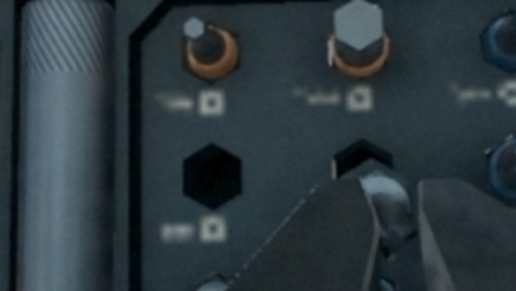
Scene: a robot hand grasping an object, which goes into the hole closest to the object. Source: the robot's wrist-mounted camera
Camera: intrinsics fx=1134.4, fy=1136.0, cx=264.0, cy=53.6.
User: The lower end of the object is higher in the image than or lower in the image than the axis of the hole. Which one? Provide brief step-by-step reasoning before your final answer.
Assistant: Leading end at (371, 192), hole at (363, 172)
Gap along the axis ≈ 13.6 mm
Pushed straight in, it lands at (370, 198)
Its miss has a component of 26.3 px down in the image
Scale that way ≈ 8.57 px/mm
Offset = 26.3 / 8.57 = 3.1 mm
Final answer: lower

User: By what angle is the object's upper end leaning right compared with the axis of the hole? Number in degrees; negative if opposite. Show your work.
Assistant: Leading end at (371, 192)
20 mm back along its center line: (387, 228)
If it were straight, that would be at (372, 180)
The difference has a component of 13.9 px right
At about 11.43 px/mm, that's 13.9 / 11.43 = 1.2 mm
Its upper end leans asin(1.2 / 20) = 3° that way, so its leading end points left
Final answer: 3

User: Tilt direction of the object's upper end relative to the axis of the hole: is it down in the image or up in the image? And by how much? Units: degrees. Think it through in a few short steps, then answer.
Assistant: Leading end at (371, 192)
20 mm back along its center line: (387, 228)
If it were straight, that would be at (372, 180)
The difference has a component of 47.6 px down in the image
At about 11.48 px/mm, that's 47.6 / 11.48 = 4.1 mm
Its upper end leans asin(4.1 / 20) = 12° that way, so its leading end points up in the image
Final answer: 12 degrees down

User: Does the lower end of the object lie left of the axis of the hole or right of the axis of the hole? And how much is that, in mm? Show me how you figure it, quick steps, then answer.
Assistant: Leading end at (371, 192), hole at (363, 172)
Gap along the axis ≈ 13.6 mm
Pushed straight in, it lands at (370, 198)
Its miss has a component of 6.7 px right
Scale that way ≈ 8.55 px/mm
Offset = 6.7 / 8.55 = 0.8 mm
Final answer: 0.8 mm right
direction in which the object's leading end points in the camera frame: [0.02, -0.04, 1.00]
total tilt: 12 degrees
